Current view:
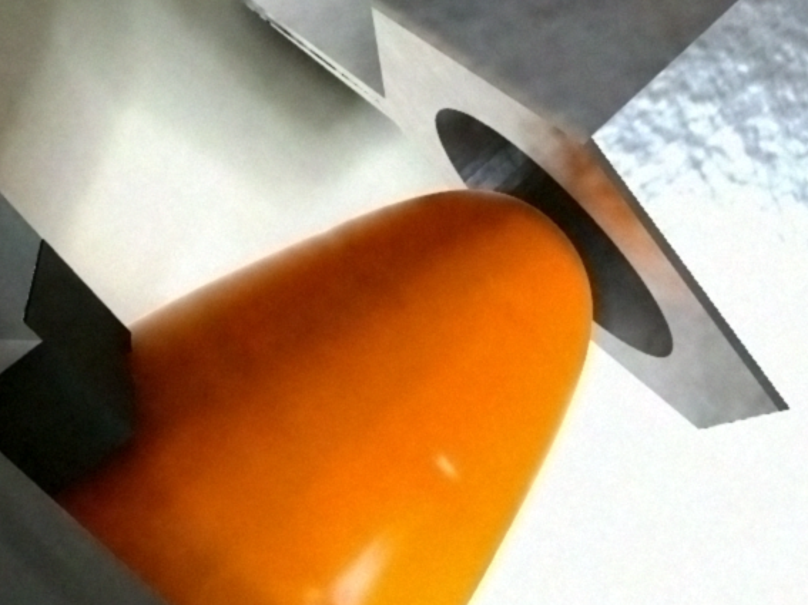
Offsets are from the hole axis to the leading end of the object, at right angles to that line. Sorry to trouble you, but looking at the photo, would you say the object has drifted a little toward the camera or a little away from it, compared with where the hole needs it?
toward

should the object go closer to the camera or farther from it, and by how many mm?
farther from the camera, 7.9 mm
